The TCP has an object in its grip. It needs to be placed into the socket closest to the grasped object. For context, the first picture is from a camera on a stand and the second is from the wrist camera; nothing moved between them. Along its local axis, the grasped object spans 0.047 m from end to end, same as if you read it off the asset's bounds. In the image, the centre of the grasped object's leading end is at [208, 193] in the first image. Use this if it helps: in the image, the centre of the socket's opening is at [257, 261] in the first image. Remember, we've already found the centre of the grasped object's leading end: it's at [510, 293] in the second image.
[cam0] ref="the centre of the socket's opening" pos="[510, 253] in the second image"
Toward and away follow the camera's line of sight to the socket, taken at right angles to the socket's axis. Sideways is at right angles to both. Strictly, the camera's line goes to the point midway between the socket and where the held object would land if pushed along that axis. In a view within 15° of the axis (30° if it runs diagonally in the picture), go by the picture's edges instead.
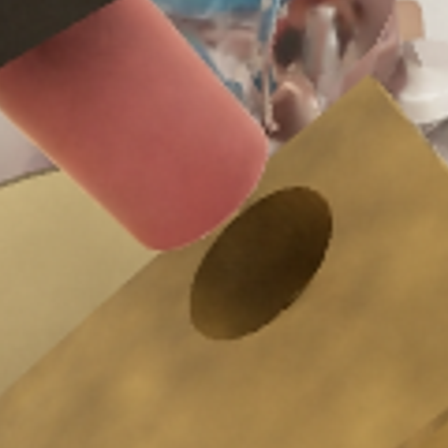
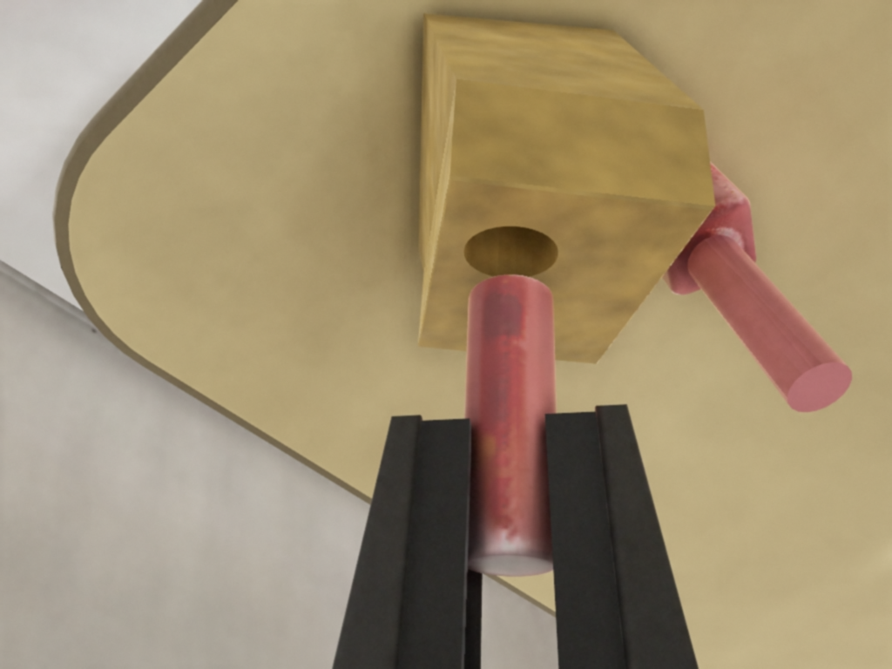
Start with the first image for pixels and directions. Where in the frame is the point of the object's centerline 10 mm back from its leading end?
[141, 120]
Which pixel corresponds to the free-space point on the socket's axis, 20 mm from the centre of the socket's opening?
[114, 134]
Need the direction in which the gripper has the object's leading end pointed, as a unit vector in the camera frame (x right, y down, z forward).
[0.52, 0.59, 0.62]
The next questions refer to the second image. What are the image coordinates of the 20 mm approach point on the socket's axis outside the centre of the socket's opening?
[508, 353]
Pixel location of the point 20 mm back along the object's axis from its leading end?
[510, 396]
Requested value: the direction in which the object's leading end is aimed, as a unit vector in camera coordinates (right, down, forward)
[0.04, -0.86, 0.51]
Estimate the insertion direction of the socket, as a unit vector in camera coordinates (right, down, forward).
[0.06, -0.90, 0.43]
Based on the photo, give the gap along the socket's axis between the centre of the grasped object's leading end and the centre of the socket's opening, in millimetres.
9.3 mm
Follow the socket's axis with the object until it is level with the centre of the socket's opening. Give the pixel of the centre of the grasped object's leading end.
[511, 248]
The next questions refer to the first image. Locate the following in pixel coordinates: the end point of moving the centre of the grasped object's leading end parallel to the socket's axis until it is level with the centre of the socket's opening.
[270, 249]
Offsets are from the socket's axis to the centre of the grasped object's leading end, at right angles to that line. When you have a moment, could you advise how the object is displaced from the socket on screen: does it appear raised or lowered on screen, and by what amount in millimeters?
Raised, 1.7 mm
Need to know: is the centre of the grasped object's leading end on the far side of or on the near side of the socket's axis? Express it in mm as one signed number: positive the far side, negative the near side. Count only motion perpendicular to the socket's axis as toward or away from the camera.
-0.3
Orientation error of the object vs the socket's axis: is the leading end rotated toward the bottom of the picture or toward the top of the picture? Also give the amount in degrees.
Down, 4.5°
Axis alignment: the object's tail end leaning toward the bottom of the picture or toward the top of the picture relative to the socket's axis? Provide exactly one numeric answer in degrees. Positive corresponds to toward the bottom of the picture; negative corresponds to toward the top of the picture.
-4.5
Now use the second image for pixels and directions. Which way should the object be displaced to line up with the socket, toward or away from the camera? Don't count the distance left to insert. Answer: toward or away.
away
